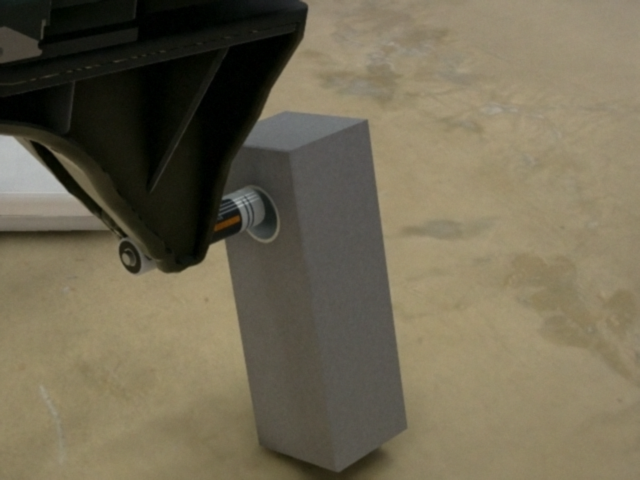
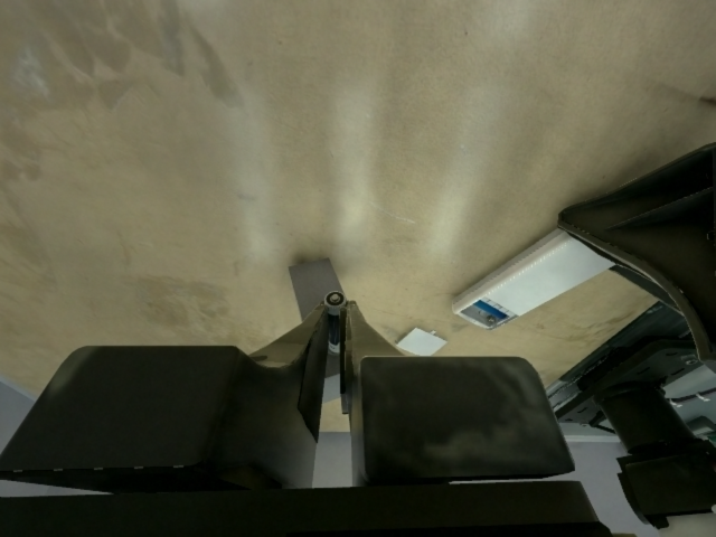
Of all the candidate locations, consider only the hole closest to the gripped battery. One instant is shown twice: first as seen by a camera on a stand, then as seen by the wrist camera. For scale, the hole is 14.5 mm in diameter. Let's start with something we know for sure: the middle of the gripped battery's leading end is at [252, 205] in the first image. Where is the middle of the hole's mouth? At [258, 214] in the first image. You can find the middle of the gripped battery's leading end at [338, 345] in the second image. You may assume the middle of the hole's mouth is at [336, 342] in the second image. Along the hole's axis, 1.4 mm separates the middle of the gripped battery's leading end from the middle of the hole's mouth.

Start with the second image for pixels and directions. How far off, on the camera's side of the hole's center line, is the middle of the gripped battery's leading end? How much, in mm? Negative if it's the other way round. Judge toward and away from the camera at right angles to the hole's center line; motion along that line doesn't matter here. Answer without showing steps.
2.8
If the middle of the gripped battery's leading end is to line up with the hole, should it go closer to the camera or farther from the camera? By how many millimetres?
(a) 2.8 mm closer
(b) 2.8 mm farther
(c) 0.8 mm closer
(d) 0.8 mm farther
b
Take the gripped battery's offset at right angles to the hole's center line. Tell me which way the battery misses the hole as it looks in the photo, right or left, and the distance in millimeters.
Right, 0.8 millimeters
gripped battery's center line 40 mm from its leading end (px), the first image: [137, 254]
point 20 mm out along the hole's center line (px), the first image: [203, 237]
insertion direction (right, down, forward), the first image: [0.69, -0.32, 0.65]
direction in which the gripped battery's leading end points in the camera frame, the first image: [0.69, -0.32, 0.64]
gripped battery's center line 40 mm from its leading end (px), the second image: [335, 301]
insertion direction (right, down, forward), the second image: [-0.01, 0.72, 0.70]
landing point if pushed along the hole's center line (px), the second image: [338, 346]
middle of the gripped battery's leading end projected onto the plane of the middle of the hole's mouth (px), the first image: [256, 203]
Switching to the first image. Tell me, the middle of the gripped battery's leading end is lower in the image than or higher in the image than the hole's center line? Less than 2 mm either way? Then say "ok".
higher
